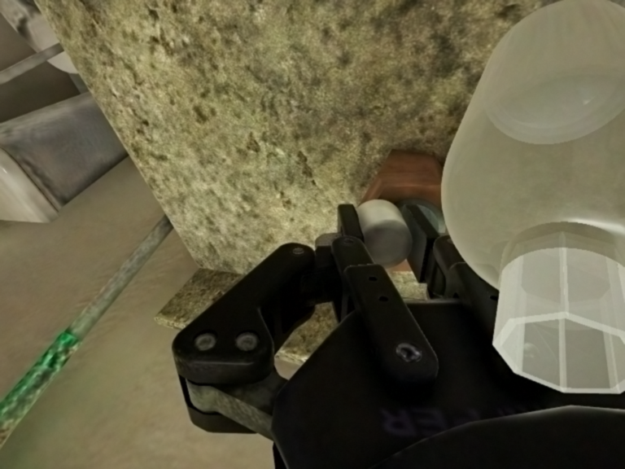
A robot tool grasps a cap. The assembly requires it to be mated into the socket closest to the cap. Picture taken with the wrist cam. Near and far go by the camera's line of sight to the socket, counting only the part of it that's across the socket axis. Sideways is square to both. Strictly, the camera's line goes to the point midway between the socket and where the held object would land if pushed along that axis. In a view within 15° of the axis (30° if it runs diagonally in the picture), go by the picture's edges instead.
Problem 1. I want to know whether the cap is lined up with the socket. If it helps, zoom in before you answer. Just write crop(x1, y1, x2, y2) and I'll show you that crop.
crop(230, 60, 470, 300)
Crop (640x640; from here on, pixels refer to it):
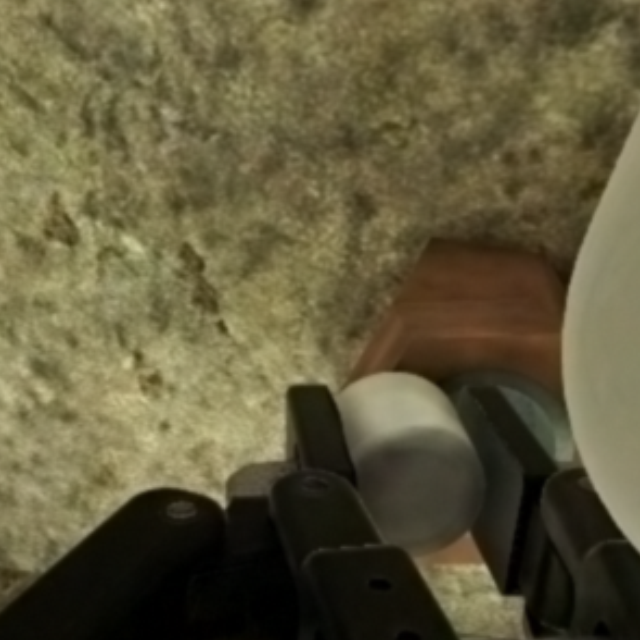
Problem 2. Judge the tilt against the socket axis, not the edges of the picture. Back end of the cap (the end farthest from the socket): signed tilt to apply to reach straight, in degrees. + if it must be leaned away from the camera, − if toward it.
-4°
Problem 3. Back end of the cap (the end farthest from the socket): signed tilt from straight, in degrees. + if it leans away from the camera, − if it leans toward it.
4°
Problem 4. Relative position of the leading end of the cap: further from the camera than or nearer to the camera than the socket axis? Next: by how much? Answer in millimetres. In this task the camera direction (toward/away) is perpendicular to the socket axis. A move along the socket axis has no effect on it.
16.0 mm nearer
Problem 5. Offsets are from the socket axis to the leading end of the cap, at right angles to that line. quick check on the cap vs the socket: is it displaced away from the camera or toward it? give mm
toward the camera, 16.0 mm
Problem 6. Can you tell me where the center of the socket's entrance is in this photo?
(479, 456)
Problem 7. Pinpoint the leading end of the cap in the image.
(387, 437)
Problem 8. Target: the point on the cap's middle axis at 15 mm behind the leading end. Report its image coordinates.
(400, 474)
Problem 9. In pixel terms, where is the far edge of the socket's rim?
(506, 515)
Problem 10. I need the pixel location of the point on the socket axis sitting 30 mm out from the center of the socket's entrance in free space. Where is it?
(519, 525)
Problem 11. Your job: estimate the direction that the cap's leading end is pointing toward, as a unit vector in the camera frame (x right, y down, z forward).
[0.01, -0.46, 0.89]
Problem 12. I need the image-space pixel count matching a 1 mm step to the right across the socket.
5.2
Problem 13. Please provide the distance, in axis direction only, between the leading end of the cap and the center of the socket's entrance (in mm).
9.0
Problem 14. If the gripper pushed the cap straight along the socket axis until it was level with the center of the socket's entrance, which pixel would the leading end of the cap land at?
(381, 419)
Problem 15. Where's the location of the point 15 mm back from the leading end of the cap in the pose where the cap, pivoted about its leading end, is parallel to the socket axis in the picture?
(398, 469)
